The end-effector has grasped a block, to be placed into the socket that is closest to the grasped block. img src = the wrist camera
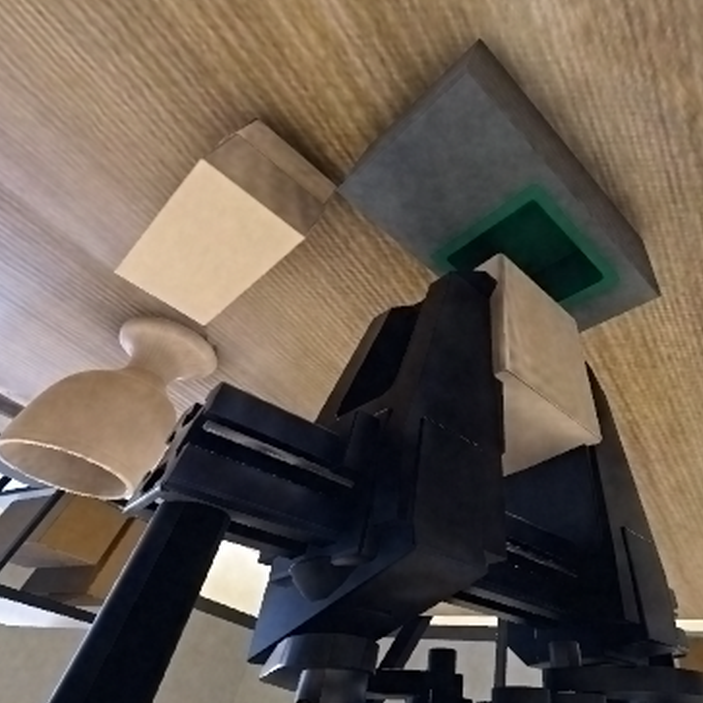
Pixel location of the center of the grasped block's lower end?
(494, 316)
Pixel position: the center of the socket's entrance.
(524, 268)
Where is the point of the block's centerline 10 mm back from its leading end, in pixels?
(495, 349)
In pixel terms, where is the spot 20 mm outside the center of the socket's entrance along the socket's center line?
(522, 324)
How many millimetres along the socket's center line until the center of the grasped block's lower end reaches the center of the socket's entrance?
14.8 mm
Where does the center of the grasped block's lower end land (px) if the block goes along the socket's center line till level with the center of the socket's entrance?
(498, 276)
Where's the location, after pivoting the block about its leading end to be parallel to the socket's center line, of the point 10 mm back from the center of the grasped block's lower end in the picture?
(491, 348)
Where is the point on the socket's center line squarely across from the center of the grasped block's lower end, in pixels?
(523, 308)
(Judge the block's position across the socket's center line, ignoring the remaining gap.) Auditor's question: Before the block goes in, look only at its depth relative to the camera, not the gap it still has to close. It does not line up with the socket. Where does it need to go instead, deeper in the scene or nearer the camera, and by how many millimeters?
Nearer the camera, 3.7 mm
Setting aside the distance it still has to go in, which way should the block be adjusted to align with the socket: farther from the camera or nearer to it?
Nearer
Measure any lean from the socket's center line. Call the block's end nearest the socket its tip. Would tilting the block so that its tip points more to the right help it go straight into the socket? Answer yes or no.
yes
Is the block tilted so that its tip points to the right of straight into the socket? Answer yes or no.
no
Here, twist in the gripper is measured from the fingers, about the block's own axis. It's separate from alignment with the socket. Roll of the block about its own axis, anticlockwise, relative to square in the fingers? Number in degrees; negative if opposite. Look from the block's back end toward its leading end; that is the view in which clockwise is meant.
-1
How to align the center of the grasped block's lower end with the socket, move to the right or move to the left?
right
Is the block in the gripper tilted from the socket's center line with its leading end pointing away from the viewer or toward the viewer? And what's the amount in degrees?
0 degrees
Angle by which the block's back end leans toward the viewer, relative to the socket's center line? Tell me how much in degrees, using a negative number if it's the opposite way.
0
